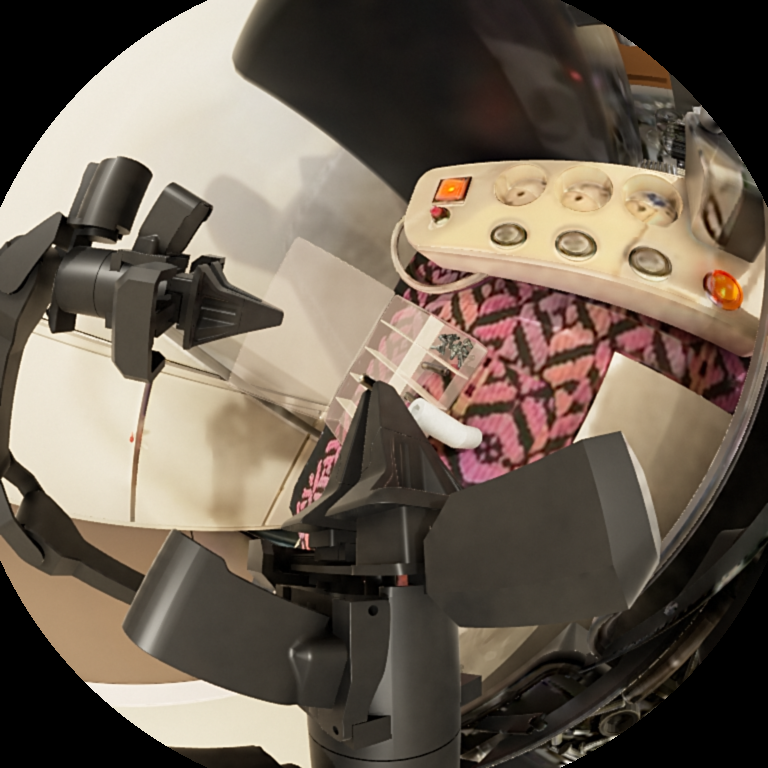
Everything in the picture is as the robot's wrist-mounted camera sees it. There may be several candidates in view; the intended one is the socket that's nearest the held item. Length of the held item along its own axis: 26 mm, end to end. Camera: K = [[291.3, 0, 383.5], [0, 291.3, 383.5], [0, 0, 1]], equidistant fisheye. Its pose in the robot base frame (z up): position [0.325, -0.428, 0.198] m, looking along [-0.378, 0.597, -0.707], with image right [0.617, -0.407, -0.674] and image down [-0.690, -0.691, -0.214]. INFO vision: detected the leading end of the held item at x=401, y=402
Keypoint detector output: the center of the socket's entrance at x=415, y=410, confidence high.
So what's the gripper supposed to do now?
Shift the held item 3.4 mm away from the viewer. Then push it straight in.
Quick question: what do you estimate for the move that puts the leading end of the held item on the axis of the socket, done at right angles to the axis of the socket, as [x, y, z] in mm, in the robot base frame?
[-1.4, 2.8, -1.3]
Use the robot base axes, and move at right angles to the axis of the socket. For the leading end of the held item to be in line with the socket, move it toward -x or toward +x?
-x
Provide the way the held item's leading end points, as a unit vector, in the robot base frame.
[-0.01, -0.43, -0.90]
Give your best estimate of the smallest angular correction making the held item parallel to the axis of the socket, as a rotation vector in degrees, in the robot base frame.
[1, 0, 0]
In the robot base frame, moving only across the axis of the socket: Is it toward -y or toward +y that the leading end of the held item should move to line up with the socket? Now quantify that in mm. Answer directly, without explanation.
2.8 mm +y
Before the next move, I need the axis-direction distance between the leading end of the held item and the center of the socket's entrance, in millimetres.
12.1
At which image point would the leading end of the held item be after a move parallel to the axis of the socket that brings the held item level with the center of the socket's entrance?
x=417, y=412
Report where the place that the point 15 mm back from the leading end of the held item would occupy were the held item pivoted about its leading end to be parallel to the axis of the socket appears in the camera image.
x=378, y=388
